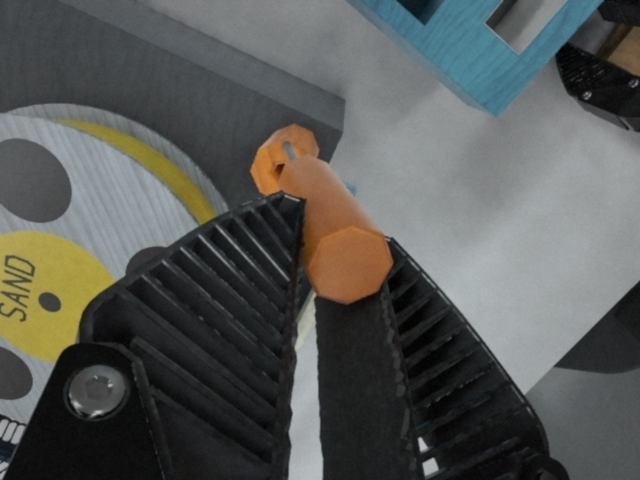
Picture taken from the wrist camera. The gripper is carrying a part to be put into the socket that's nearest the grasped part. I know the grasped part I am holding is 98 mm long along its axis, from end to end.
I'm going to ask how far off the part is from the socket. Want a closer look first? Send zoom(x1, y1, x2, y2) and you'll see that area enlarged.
zoom(210, 80, 350, 220)
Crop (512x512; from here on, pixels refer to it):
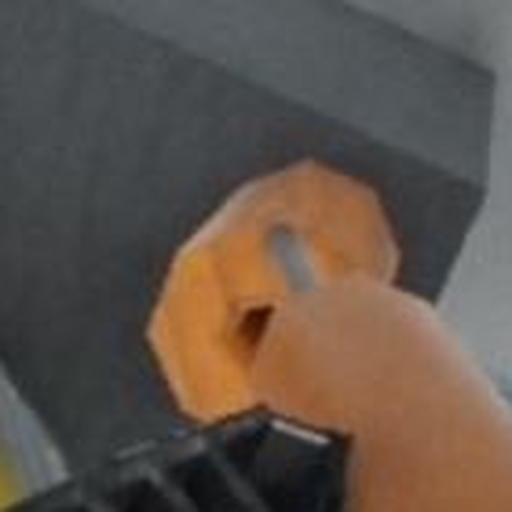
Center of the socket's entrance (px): [259, 336]
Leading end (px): [278, 237]
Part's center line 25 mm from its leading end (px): [309, 296]
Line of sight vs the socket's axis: 17 degrees
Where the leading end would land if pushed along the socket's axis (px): [282, 232]
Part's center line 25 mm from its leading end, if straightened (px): [239, 293]
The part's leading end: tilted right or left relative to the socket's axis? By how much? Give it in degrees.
14 degrees left
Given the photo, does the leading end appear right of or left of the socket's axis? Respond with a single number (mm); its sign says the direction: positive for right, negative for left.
3
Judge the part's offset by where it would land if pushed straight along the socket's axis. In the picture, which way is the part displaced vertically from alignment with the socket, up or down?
Up
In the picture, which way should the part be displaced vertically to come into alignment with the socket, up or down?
Down
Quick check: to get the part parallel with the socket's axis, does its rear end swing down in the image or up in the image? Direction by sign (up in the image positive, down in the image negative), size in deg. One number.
1
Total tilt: 14 degrees
